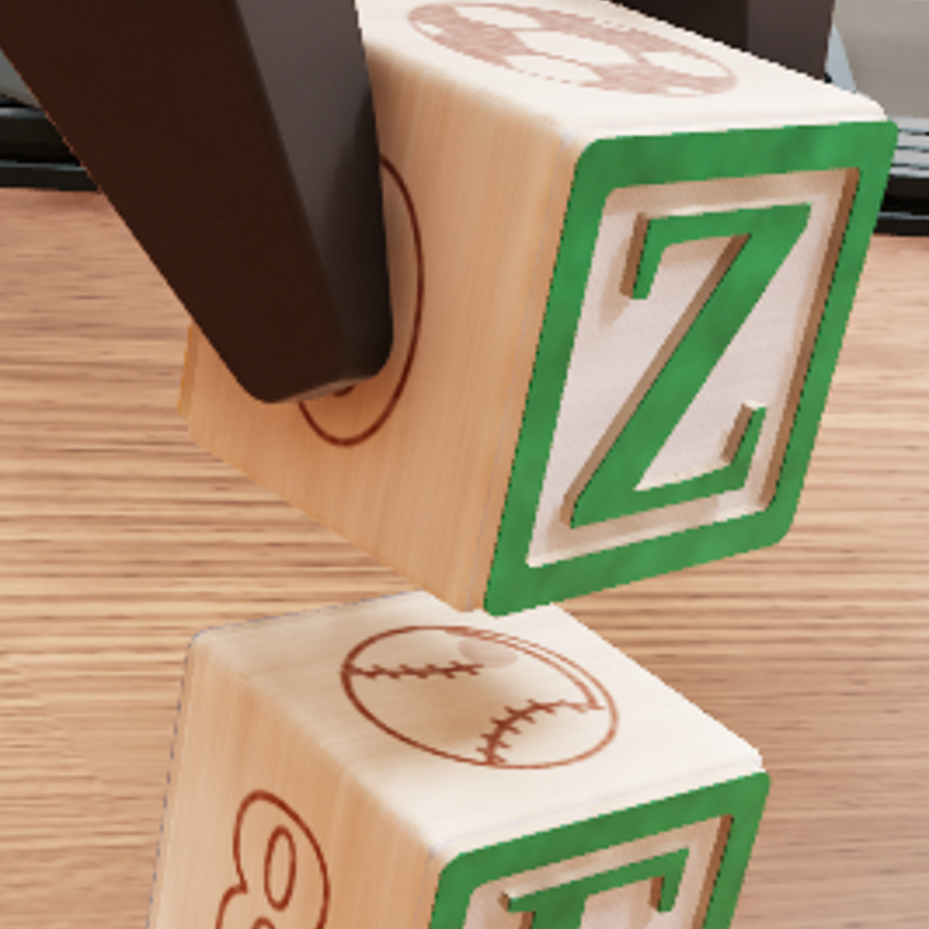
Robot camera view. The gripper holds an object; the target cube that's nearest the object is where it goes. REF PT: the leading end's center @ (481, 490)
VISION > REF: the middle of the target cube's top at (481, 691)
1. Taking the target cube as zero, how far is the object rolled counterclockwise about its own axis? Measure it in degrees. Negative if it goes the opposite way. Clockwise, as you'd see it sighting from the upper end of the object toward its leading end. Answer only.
6
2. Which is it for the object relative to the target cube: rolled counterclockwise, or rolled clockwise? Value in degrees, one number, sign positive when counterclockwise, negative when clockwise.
6
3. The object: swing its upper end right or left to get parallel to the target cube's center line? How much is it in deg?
left, 1°
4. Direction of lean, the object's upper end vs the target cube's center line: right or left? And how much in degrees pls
right, 1°
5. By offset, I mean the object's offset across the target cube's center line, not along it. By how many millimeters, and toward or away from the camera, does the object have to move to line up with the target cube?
1.7 mm toward the camera.
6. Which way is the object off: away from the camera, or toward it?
away
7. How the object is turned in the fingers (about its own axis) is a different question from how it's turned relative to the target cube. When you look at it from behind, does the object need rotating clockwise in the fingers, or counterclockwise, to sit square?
clockwise
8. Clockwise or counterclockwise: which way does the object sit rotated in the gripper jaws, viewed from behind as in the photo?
Counterclockwise
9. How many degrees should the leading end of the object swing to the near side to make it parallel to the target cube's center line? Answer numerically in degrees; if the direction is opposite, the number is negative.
-1
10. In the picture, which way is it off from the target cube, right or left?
left
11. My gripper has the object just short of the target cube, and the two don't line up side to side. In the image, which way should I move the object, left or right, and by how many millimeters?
Right, 2.5 mm
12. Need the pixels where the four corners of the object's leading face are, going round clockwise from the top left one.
(169, 433), (487, 381), (790, 546), (473, 631)
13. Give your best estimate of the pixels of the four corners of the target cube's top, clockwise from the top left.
(181, 627), (513, 564), (785, 756), (439, 854)
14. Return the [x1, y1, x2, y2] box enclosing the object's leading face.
[169, 381, 790, 631]
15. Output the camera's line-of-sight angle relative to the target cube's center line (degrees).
62°
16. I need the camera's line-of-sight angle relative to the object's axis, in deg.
67°
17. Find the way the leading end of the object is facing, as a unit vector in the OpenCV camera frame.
[-0.18, 0.88, 0.44]
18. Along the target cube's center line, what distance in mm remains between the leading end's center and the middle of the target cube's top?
14.0 mm
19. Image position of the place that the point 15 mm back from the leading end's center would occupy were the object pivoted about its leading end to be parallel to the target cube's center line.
(522, 276)
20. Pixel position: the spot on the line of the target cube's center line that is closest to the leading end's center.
(517, 507)
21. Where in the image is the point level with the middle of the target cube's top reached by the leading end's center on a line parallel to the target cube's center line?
(447, 673)
